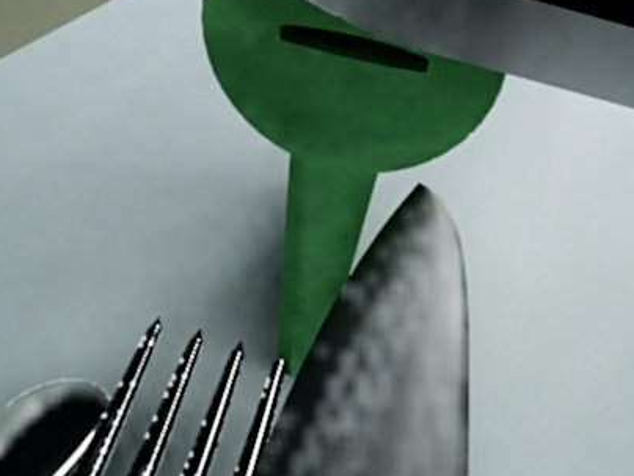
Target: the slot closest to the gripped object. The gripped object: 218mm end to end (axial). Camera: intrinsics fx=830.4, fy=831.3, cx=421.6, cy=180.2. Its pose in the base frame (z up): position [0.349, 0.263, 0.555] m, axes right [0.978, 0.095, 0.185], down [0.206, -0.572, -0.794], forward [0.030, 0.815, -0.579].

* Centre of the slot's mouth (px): x=353, y=47
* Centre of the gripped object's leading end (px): x=428, y=187
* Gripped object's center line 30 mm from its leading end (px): x=386, y=394
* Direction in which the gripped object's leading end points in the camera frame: [0.12, -0.58, 0.81]
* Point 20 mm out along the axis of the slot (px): x=320, y=138
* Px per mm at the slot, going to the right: 8.6
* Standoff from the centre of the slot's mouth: 1.0 cm
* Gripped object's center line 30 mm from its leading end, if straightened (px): x=396, y=393

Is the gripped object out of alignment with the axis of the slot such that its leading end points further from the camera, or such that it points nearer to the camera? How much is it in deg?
Nearer, 1°

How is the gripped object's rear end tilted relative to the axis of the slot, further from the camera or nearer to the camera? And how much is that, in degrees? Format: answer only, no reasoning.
Further, 1°

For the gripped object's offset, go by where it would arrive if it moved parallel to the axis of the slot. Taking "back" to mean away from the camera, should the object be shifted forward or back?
forward

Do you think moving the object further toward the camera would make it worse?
No

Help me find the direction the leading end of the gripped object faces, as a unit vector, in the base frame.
[0.03, 1.00, 0.01]

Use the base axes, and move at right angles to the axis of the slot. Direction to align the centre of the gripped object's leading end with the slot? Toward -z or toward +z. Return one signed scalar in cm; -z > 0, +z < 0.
-1.0

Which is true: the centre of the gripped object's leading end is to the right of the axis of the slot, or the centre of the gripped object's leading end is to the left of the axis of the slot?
Right

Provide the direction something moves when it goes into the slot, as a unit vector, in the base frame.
[0.00, 1.00, 0.00]

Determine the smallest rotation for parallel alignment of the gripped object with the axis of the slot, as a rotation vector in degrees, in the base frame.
[-1, 0, 2]
